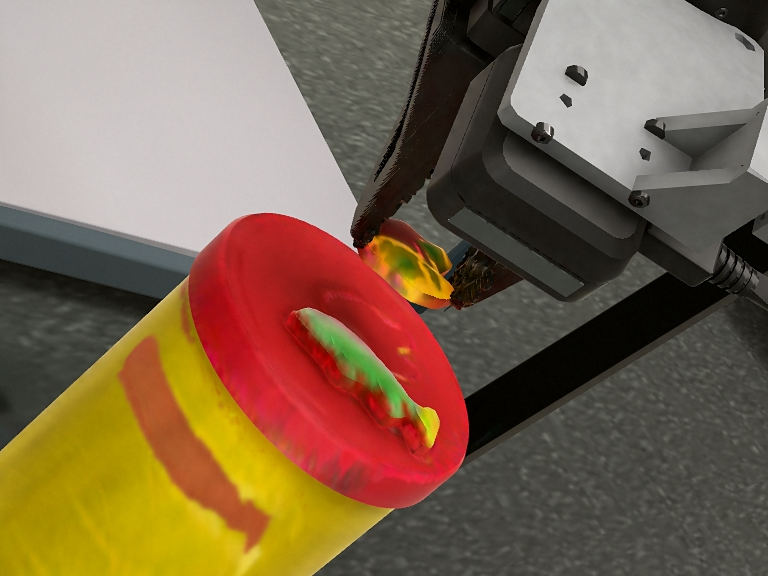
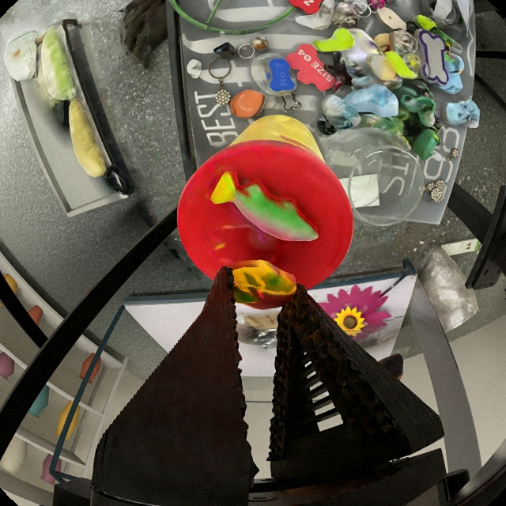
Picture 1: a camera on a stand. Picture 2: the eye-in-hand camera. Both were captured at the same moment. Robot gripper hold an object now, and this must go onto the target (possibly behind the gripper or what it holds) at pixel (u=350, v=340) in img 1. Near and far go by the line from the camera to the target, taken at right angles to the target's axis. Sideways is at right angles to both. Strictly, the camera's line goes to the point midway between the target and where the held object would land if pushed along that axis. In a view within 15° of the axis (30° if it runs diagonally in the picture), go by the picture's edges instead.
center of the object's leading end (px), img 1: x=402, y=267
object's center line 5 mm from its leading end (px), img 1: x=414, y=255
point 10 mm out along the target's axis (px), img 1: x=376, y=317
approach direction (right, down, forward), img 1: [-0.67, 0.61, 0.42]
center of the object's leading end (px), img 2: x=258, y=282
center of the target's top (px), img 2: x=262, y=237
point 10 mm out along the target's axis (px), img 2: x=261, y=250
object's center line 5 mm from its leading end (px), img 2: x=257, y=291
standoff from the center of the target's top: 22 mm
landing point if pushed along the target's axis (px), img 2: x=262, y=250
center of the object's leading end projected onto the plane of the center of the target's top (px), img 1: x=345, y=319
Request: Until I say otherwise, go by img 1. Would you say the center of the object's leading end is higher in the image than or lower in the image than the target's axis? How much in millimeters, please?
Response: 5 mm higher
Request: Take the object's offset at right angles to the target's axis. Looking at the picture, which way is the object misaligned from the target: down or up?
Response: Up
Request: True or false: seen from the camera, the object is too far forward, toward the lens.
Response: False
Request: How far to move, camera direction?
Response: 6 mm toward the camera.
